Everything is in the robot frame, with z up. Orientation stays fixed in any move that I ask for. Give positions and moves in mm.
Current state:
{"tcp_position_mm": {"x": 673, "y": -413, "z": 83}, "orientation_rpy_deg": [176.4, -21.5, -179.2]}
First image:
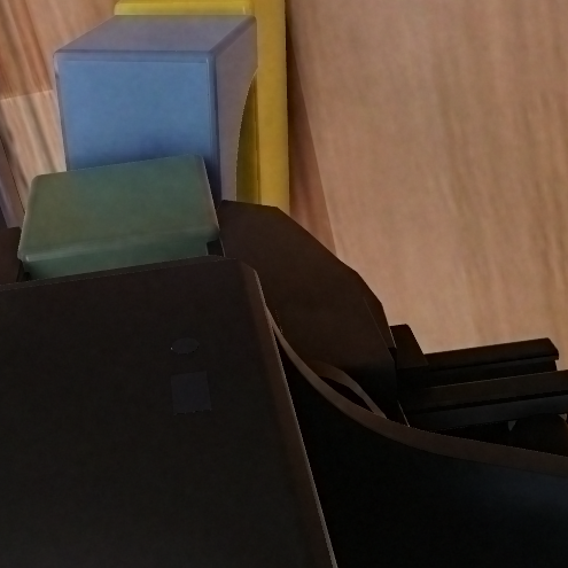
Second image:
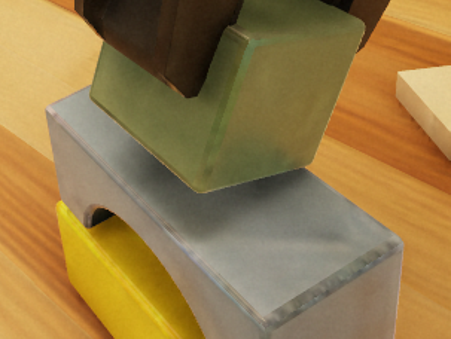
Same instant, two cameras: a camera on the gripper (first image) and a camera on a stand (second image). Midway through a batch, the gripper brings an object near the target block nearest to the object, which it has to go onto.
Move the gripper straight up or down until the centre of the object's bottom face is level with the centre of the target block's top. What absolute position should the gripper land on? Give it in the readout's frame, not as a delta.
{"x": 673, "y": -413, "z": 76}
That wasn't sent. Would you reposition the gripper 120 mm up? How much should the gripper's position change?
{"x": 0, "y": 0, "z": 120}
